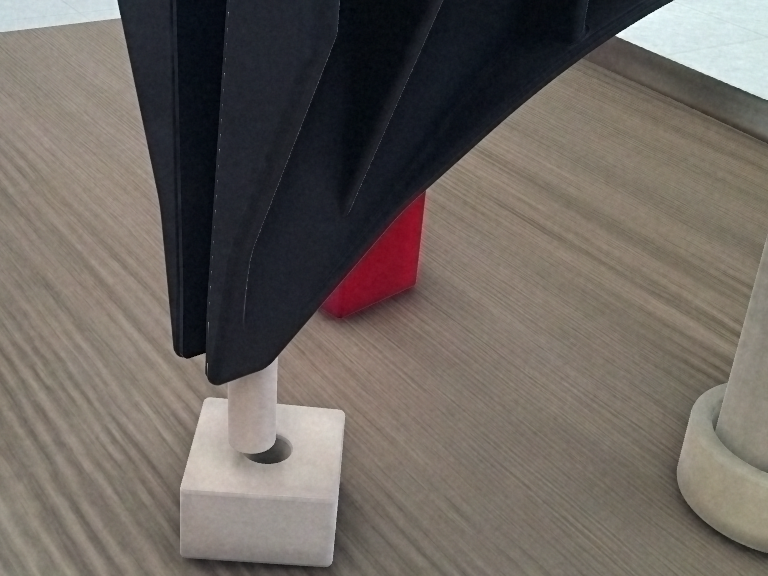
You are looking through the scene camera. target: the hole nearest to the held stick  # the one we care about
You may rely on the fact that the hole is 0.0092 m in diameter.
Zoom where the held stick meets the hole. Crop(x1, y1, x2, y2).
crop(150, 340, 310, 500)
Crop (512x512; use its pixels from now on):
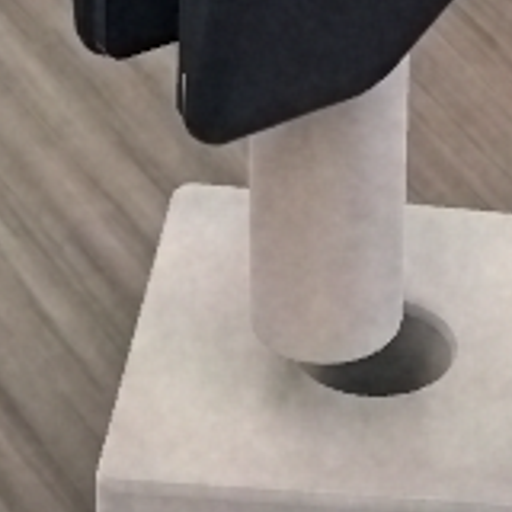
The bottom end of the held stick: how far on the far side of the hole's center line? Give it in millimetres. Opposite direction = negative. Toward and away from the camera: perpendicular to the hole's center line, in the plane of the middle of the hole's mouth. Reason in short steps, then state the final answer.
Leading end at (325,319), hole at (375,341)
Gap along the axis ≈ 3.5 mm
Pushed straight in, it lands at (323,368)
Its miss has a component of 27.5 px toward the camera
Scale that way ≈ 10.17 px/mm
Offset = 27.5 / 10.17 = 2.7 mm
So: -2.7
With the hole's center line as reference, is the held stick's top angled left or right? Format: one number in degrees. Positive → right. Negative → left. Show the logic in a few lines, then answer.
Leading end at (325,319)
10 mm back along its center line: (327,181)
If it were straight, that would be at (330,179)
The difference has a component of 3.6 px left
At about 17.42 px/mm, that's 3.6 / 17.42 = 0.2 mm
Its top leans asin(0.2 / 10) = 1° that way, so its leading end points right
So: -1
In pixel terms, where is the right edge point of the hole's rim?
(454,344)
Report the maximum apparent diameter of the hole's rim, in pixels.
159 px
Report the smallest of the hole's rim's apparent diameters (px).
95 px
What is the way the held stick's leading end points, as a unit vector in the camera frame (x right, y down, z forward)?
[-0.06, 0.86, 0.50]
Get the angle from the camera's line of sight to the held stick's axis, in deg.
52°
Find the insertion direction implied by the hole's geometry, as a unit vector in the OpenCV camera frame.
[-0.08, 0.87, 0.49]
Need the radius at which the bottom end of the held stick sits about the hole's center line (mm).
4.0 mm
